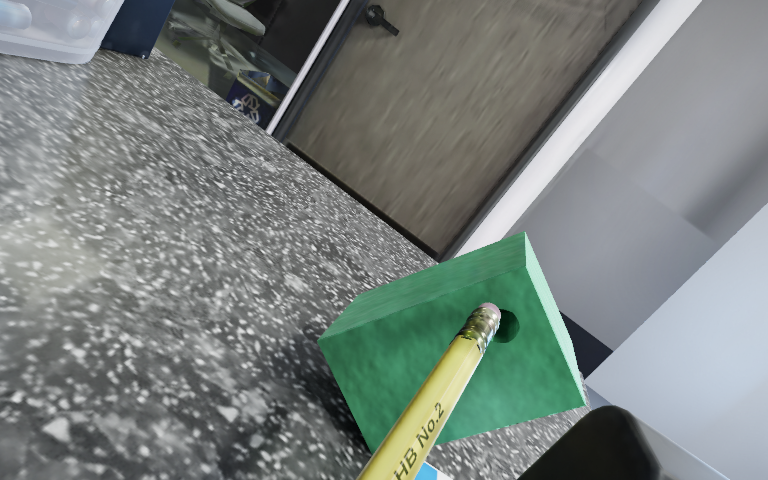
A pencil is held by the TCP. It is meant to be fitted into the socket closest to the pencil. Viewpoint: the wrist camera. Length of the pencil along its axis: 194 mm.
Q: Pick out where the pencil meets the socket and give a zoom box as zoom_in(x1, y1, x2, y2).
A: zoom_in(440, 240, 570, 370)
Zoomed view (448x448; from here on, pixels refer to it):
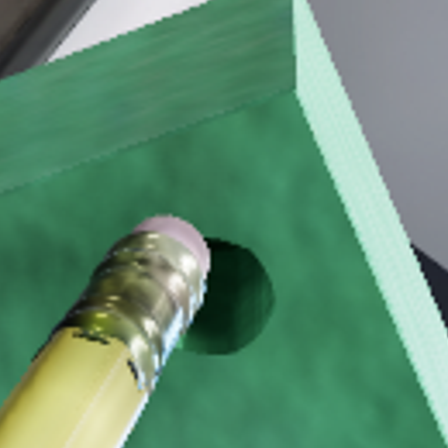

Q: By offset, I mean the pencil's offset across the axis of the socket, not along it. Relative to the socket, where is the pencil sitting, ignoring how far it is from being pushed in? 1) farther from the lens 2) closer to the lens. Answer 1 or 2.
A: 2

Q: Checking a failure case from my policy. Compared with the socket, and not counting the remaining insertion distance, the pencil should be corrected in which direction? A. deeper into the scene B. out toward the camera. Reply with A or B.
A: A

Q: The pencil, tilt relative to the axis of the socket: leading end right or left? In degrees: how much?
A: 11.2° right

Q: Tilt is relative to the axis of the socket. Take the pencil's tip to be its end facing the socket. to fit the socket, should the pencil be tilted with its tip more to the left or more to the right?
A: left

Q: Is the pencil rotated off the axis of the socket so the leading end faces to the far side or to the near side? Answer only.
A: Near side

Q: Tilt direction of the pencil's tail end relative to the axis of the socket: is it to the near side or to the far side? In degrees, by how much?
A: 6.1° to the far side
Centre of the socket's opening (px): [208, 296]
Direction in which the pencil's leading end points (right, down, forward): [0.44, -0.30, 0.85]
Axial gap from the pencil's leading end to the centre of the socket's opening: 0.004 m
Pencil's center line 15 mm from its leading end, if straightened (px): [158, 332]
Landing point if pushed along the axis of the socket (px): [173, 230]
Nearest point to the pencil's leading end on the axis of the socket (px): [206, 319]
